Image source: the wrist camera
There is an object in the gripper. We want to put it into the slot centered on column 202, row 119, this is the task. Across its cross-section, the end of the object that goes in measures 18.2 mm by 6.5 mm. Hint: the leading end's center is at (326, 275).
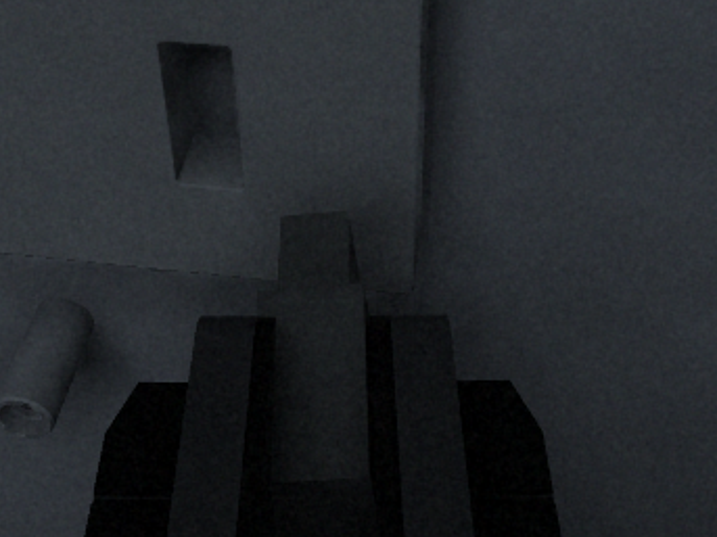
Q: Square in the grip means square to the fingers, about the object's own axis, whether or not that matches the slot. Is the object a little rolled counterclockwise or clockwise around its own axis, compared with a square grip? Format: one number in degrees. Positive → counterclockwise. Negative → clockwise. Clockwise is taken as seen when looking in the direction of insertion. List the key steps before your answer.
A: Across its leading end, its midline runs from (295, 278) to (358, 273)
Square in the fingers, that would run from (294, 276) to (359, 275)
So it's rolled about 6° counterclockwise
Answer: 6
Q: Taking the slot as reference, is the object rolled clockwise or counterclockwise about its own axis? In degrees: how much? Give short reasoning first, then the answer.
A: Across its leading end, its midline runs from (295, 278) to (358, 273)
Matched to the slot, that would run from (294, 276) to (359, 275)
So it's rolled about 6° counterclockwise
Answer: 6° counterclockwise
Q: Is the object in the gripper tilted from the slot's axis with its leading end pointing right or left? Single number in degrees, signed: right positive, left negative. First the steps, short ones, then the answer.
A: Leading end at (326, 275)
20 mm back along its center line: (324, 452)
If it were straight, that would be at (292, 447)
The difference has a component of 33.0 px right
At about 11.46 px/mm, that's 33.0 / 11.46 = 2.9 mm
Its rear end leans asin(2.9 / 20) = 8° that way, so its leading end points left
Answer: -8
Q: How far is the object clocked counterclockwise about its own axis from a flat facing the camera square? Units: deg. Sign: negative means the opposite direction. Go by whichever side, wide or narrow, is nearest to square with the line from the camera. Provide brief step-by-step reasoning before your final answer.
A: Across its leading end, its midline runs from (295, 278) to (358, 273)
Square to the camera, that would run from (294, 275) to (359, 276)
So it's rolled about 8° counterclockwise
Answer: 8
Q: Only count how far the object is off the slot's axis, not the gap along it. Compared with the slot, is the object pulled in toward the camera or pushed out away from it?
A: Pushed out
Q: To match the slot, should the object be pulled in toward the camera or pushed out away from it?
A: Pulled in
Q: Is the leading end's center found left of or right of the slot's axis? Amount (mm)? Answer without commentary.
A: 16.8 mm right
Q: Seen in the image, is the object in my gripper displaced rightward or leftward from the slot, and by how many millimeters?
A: Rightward, 16.8 mm
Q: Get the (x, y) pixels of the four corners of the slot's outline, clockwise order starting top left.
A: (156, 42), (230, 47), (243, 190), (176, 184)
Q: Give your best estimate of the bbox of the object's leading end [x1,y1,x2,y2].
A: [281, 210, 368, 334]
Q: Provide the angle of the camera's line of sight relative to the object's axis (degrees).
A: 49
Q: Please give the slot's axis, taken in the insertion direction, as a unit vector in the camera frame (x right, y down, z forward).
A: [0.15, -0.59, 0.79]
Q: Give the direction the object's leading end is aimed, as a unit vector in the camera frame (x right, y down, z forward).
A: [0.01, -0.62, 0.79]
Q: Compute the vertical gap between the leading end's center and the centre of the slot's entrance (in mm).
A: 11.2
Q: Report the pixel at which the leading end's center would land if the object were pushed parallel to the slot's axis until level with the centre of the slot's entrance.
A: (342, 199)
